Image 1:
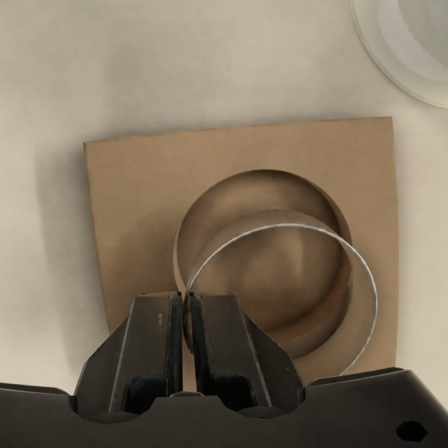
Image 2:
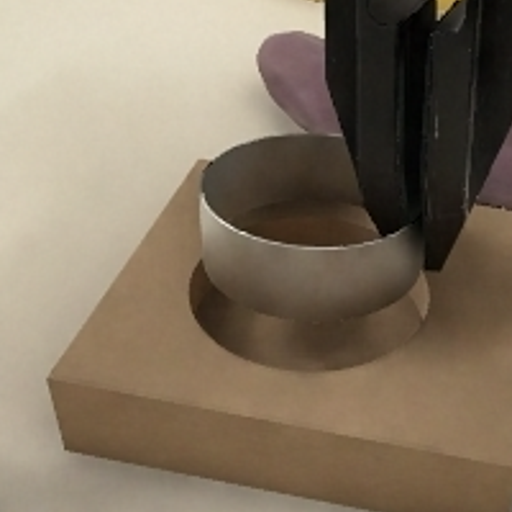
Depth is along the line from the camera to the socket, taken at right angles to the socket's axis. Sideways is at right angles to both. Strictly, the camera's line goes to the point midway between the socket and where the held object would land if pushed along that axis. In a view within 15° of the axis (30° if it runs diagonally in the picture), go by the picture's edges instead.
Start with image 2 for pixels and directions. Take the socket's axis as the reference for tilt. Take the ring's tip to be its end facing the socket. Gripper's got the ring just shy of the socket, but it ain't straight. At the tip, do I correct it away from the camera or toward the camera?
Away
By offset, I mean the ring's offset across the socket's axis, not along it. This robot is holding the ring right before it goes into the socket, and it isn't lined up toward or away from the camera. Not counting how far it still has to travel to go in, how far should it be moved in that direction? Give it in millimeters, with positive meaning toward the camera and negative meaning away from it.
+9.1 mm
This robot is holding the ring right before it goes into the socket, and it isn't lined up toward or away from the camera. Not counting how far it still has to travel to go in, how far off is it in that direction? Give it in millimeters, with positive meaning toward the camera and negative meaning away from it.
-9.1 mm
